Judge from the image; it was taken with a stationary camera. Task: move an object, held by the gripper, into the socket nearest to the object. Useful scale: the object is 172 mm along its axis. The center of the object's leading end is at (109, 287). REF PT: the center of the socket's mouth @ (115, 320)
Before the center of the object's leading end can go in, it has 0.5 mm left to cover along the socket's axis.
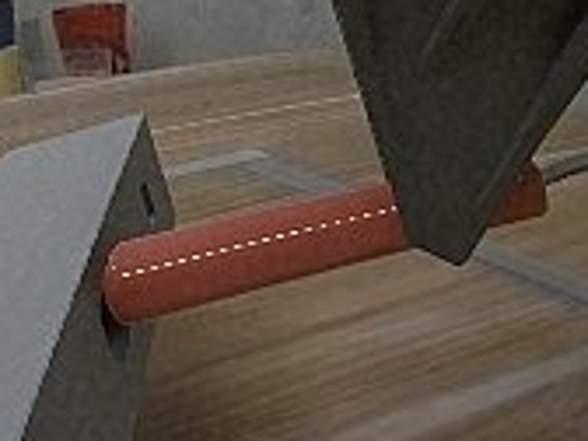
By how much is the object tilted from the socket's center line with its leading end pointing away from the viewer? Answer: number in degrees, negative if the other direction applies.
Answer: 0

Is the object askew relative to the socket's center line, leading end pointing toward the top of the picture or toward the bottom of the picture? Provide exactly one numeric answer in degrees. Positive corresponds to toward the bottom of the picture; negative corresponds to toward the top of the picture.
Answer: 0
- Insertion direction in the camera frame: [-0.96, 0.22, 0.17]
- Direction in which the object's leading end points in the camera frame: [-0.96, 0.21, 0.17]
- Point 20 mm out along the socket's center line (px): (212, 296)
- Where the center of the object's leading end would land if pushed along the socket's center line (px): (107, 288)
